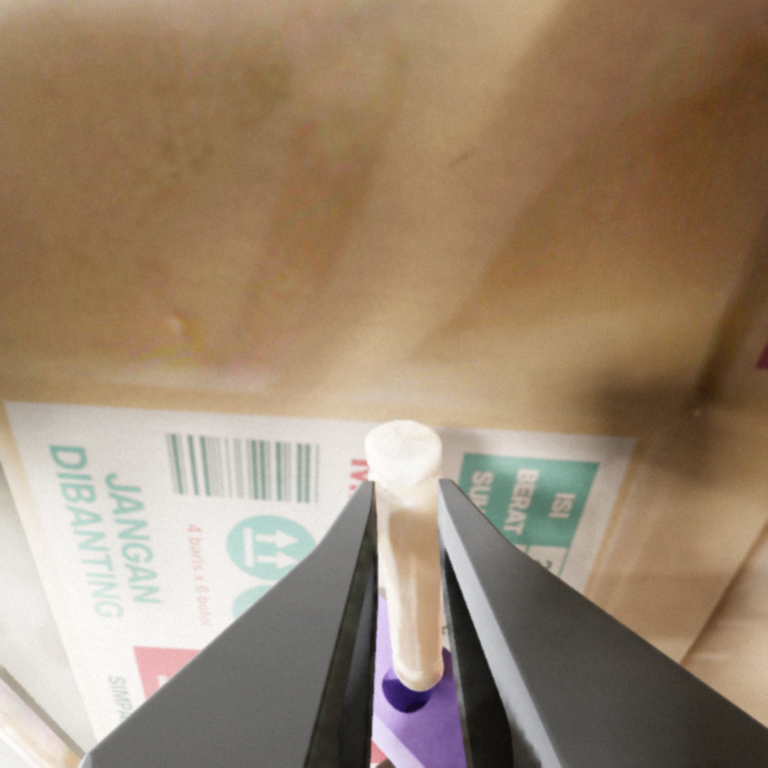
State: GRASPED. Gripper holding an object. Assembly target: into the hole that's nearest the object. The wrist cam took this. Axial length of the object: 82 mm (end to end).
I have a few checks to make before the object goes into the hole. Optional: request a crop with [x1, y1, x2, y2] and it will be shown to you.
[290, 508, 550, 768]
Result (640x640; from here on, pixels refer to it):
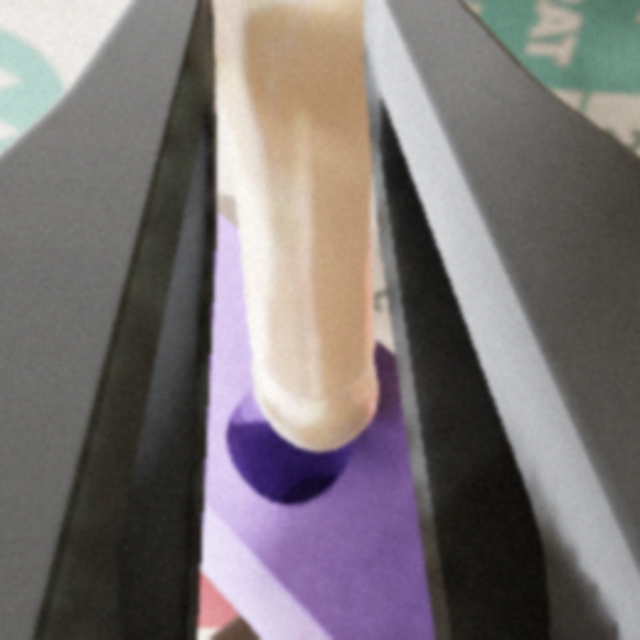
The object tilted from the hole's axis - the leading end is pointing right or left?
Left
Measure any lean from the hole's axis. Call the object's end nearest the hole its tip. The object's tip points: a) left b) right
a
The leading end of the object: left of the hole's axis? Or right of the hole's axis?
Right
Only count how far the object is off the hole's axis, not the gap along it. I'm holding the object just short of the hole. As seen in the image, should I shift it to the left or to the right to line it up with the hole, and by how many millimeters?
To the left, 4.5 mm
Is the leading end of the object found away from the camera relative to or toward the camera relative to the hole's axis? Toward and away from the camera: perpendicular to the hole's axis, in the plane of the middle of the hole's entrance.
Away
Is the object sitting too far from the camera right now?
Yes
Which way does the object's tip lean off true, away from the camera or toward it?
Away
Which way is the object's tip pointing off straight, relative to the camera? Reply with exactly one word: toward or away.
away
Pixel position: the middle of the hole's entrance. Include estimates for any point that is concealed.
[289, 435]
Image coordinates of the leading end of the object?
[315, 391]
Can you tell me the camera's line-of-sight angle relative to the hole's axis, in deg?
32
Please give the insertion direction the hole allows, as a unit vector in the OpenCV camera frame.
[0.22, 0.86, 0.47]
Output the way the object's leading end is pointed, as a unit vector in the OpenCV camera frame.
[0.07, 0.87, 0.49]
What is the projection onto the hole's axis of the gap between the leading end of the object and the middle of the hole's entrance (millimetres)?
1.5
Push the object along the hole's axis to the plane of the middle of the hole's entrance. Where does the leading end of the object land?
[317, 398]
